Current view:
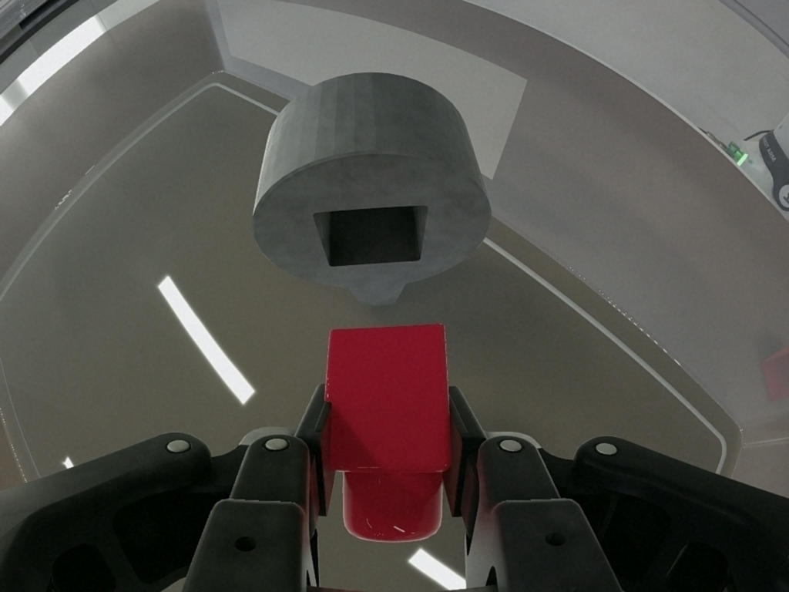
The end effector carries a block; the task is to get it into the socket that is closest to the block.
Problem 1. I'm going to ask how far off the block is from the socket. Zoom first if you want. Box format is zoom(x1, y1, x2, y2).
zoom(140, 80, 600, 540)
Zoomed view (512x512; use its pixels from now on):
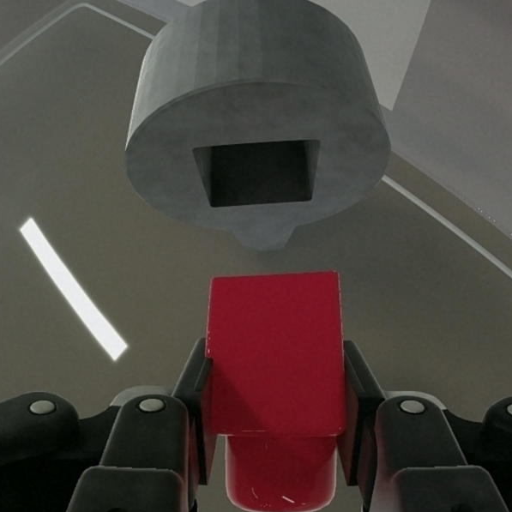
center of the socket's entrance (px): (258, 177)
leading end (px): (281, 297)
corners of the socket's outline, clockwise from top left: (191, 147), (321, 139), (311, 200), (210, 207)
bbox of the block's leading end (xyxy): [209, 270, 339, 317]
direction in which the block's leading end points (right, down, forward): [0.00, -0.87, 0.50]
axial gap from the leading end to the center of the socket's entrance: 33.7 mm
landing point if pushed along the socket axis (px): (273, 191)
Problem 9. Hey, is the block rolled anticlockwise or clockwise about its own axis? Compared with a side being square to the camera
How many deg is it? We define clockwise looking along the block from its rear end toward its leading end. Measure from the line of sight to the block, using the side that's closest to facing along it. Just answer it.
8° anticlockwise
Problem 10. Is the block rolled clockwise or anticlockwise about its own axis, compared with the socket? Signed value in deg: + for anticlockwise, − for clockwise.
+8
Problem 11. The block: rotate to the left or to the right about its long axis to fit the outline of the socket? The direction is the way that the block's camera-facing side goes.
right
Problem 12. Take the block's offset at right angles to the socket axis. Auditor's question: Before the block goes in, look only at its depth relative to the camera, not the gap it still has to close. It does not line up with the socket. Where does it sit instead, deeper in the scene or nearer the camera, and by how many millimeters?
Deeper in the scene, 9.2 mm
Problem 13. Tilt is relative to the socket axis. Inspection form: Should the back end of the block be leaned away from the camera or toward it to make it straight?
The back end should be leaned 7° away from the camera.
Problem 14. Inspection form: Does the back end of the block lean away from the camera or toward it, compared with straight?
The back end leans 7° toward the camera.
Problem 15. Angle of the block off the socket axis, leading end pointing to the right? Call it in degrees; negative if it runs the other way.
+5
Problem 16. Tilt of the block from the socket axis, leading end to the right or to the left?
right
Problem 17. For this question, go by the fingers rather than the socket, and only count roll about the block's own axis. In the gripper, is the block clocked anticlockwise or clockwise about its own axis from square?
anticlockwise
